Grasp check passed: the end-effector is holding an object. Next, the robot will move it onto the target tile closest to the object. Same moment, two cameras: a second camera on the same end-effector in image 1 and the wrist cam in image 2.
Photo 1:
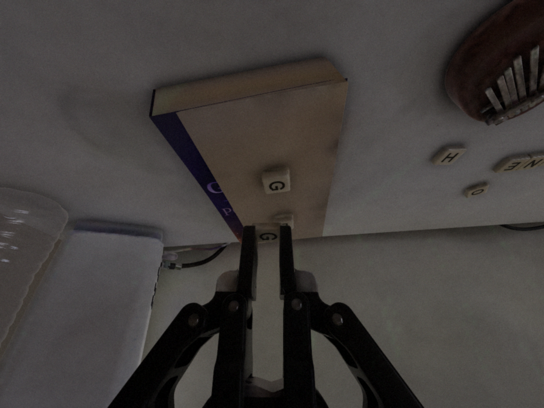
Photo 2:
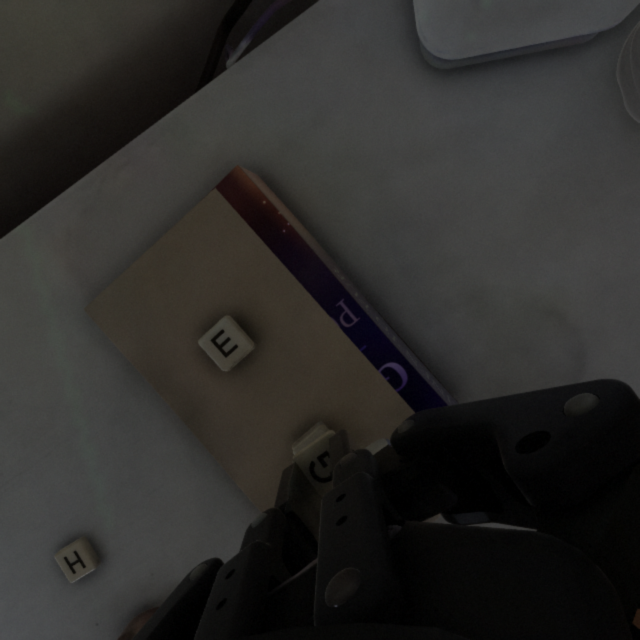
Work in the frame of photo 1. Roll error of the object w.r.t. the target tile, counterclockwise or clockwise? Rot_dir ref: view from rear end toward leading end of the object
clockwise
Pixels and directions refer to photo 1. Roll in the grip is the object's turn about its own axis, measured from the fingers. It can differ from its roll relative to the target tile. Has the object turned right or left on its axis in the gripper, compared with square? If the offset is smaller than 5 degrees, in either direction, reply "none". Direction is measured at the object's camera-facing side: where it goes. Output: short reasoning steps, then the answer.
Across its leading end, its midline runs from (253, 229) to (282, 229)
Square in the fingers, that would run from (253, 229) to (282, 229)
So it's rolled about 0°
Answer: none
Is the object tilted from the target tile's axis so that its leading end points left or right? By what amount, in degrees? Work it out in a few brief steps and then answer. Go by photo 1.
Leading end at (267, 229)
10 mm back along its center line: (267, 243)
If it were straight, that would be at (268, 243)
The difference has a component of 1.0 px left
At about 1.56 px/mm, that's 1.0 / 1.56 = 0.6 mm
Its rear end leans asin(0.6 / 10) = 3° that way, so its leading end points right
Answer: right, 3 degrees
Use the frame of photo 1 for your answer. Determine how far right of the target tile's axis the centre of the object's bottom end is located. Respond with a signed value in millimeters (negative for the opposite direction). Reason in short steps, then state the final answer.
Leading end at (267, 229), target tile at (276, 185)
Gap along the axis ≈ 32.8 mm
Pushed straight on, it lands at (265, 190)
Its miss has a component of 11.8 px left
Scale that way ≈ 1.34 px/mm
Offset = 11.8 / 1.34 = 8.8 mm
Answer: -8.8
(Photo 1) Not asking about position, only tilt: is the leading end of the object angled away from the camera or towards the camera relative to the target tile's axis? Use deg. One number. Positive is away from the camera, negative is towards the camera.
2
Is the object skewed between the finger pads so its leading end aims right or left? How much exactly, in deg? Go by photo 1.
Hard to tell from this view: probably between 19 degrees left and 12 degrees right. I'd look again from closer, or from another side.
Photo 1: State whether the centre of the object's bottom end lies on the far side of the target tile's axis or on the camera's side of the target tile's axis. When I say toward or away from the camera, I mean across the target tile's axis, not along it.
far side
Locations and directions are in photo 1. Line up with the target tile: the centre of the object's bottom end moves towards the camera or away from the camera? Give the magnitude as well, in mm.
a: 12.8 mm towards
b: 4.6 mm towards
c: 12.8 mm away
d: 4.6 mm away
b
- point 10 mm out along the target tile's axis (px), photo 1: (277, 196)
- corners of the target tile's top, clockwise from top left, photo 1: (261, 179), (289, 175), (290, 191), (265, 194)
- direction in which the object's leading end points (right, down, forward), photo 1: [0.00, -0.82, 0.57]
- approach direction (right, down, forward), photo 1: [-0.07, -0.84, 0.54]
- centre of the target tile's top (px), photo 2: (320, 454)
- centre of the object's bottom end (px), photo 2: (326, 462)
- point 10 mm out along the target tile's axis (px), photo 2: (318, 462)
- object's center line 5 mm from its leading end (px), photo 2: (326, 467)
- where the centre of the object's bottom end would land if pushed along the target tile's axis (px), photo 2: (329, 435)
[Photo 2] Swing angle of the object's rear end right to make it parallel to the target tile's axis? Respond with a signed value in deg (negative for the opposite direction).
-4
